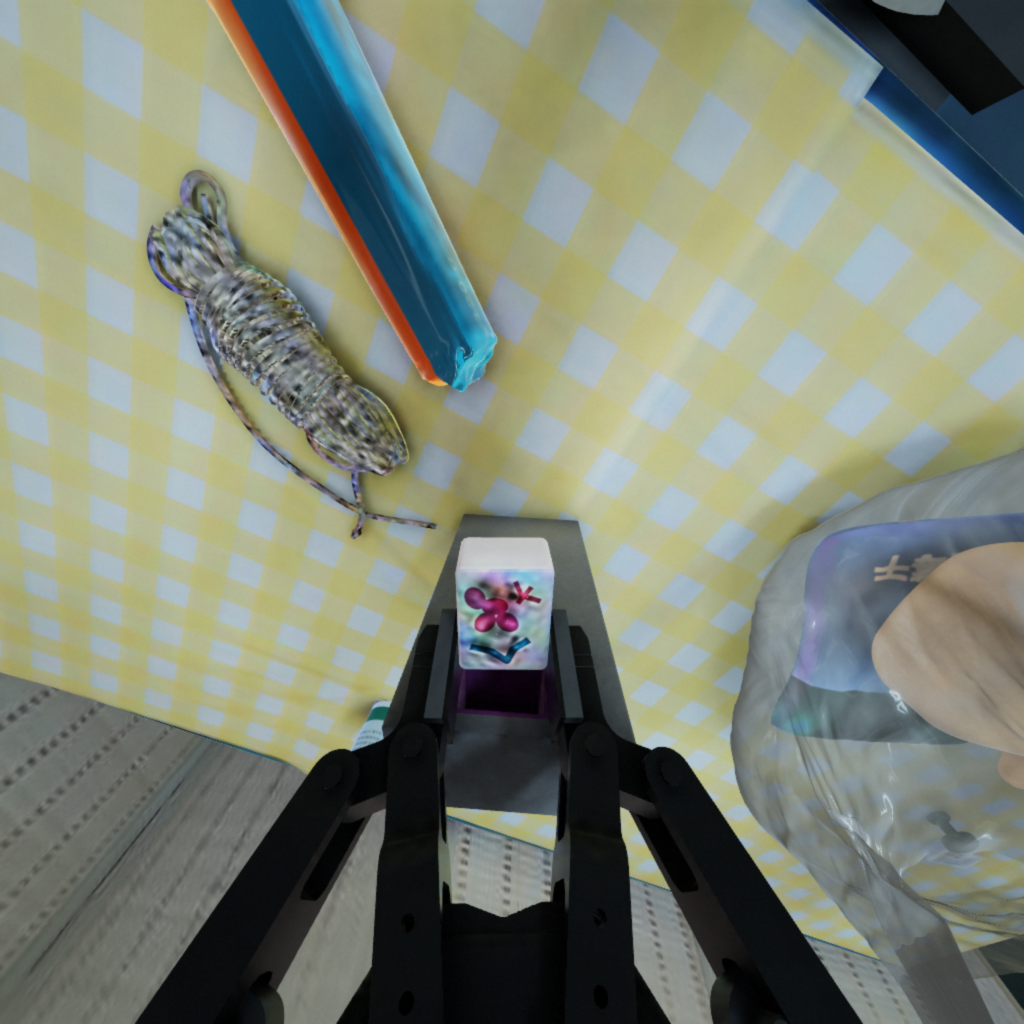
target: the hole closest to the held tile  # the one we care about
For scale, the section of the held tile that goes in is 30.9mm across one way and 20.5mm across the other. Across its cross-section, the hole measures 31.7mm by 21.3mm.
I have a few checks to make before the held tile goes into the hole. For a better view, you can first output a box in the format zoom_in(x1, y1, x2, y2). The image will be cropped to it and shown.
zoom_in(390, 490, 650, 750)
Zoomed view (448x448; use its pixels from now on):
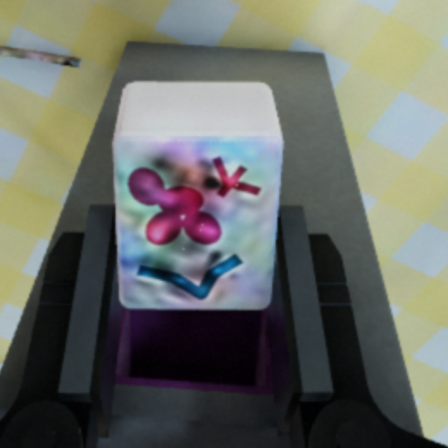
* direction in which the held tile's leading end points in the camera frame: [-0.04, 0.90, 0.43]
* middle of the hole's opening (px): (193, 336)
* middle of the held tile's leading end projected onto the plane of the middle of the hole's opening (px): (192, 322)
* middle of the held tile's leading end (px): (194, 274)
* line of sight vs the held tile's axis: 43.4 deg
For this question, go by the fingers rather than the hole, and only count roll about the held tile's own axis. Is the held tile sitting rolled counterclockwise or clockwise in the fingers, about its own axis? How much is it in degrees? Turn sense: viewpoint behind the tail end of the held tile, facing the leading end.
counterclockwise, 0.3 deg
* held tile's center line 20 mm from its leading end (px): (197, 201)
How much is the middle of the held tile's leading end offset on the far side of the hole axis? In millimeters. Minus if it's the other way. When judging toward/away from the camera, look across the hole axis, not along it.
4
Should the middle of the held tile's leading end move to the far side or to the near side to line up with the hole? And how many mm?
near side, 4 mm
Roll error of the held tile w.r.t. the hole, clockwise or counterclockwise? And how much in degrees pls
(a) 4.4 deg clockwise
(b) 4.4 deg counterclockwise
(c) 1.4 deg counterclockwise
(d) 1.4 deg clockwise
b
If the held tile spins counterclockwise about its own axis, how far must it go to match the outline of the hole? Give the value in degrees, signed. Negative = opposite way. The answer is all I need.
-4.4
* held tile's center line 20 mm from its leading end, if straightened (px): (198, 201)
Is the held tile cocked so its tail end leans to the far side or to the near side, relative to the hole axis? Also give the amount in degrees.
far side, 0.4 deg
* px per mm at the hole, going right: 4.5
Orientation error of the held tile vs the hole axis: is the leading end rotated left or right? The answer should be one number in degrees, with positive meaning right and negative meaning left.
0.2
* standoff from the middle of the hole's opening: 15 mm
